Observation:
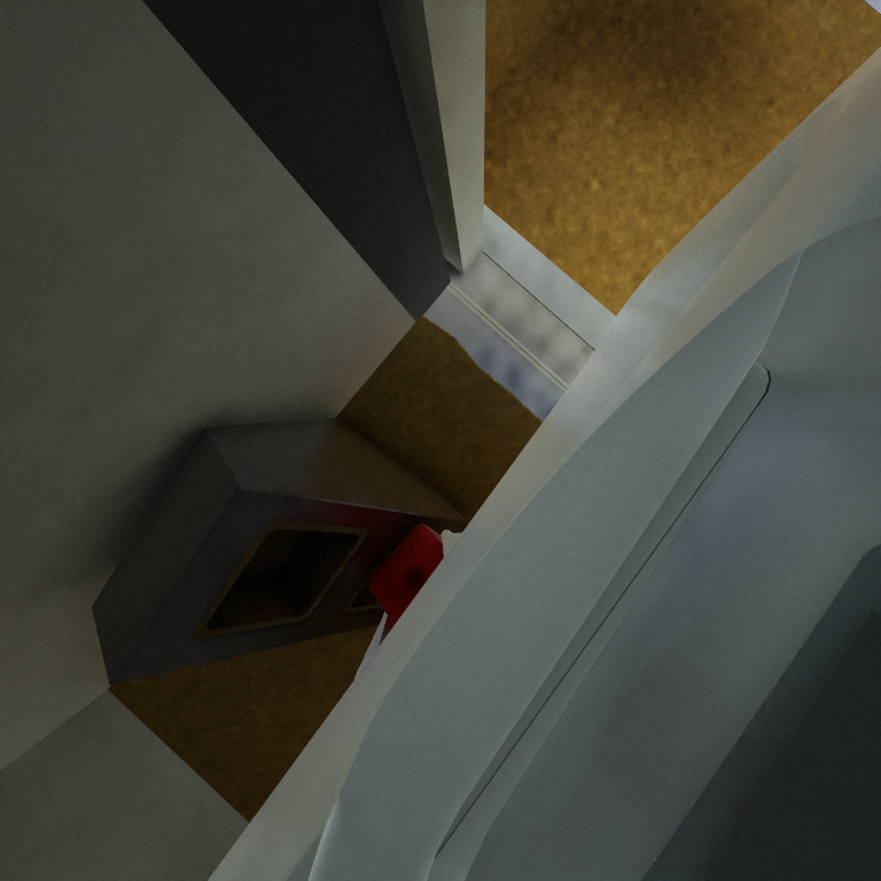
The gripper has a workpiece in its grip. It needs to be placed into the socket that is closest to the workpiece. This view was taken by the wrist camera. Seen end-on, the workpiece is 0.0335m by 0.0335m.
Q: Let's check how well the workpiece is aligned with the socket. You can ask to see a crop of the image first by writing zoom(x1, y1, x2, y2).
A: zoom(310, 460, 490, 640)
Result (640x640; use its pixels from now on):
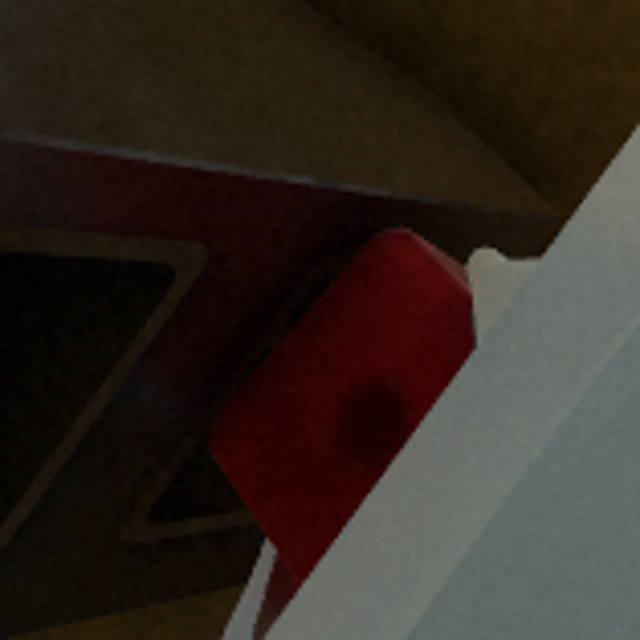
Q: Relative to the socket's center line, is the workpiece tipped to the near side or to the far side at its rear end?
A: Near side
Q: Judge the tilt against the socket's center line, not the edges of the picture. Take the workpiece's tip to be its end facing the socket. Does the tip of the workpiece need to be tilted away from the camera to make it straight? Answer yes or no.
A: no
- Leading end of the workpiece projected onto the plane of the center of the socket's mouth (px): (338, 330)
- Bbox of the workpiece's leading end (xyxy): [191, 211, 509, 488]
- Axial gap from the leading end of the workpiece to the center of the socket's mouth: 5.0 mm
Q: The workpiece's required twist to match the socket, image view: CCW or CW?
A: CCW
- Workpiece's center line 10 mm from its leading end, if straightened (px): (413, 417)
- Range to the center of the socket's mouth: 19.7 cm
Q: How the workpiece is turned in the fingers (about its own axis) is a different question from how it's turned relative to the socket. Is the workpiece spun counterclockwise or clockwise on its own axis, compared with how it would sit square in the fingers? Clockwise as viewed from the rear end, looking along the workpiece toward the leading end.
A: Clockwise
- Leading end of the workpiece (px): (362, 358)
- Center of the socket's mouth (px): (324, 396)
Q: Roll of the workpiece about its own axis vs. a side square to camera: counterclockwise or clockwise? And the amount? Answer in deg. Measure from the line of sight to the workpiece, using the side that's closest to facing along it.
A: Counterclockwise, 13°
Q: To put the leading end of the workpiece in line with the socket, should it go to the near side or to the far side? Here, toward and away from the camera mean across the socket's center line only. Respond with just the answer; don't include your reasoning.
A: Far side
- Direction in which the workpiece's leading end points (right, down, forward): [-0.59, -0.46, 0.67]
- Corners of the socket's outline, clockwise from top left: (321, 272), (486, 283), (327, 497), (136, 527)
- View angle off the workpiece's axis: 57°
